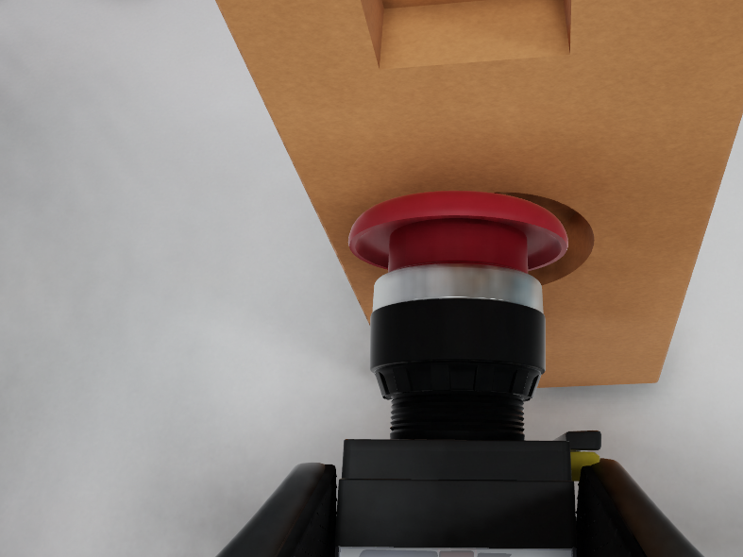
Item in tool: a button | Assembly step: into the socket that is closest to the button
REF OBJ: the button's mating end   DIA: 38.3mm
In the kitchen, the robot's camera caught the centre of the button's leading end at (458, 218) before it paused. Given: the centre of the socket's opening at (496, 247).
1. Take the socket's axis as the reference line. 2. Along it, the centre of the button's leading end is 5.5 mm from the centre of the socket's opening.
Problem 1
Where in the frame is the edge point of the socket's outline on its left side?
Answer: (399, 249)
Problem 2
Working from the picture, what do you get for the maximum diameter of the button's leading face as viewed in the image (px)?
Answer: 196 px
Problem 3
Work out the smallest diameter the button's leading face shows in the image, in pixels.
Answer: 64 px
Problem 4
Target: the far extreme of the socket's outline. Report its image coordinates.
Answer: (495, 292)
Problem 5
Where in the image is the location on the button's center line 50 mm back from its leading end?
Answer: (455, 526)
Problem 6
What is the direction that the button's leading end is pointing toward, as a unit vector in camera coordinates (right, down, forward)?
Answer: [0.01, -0.94, 0.35]
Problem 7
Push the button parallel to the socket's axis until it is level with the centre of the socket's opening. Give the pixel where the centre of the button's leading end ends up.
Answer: (458, 193)
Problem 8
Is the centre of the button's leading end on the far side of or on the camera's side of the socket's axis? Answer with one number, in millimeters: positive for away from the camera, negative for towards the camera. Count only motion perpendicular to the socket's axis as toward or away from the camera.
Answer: -20
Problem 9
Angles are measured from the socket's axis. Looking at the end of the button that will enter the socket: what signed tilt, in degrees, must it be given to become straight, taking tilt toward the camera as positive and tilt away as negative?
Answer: -14°
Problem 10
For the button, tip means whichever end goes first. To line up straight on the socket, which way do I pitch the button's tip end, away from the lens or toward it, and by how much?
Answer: Away from the lens, 14°
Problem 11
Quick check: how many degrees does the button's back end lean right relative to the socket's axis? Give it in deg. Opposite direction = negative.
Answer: -1
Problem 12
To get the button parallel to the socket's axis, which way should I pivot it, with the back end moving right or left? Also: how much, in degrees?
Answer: Right, 1 deg
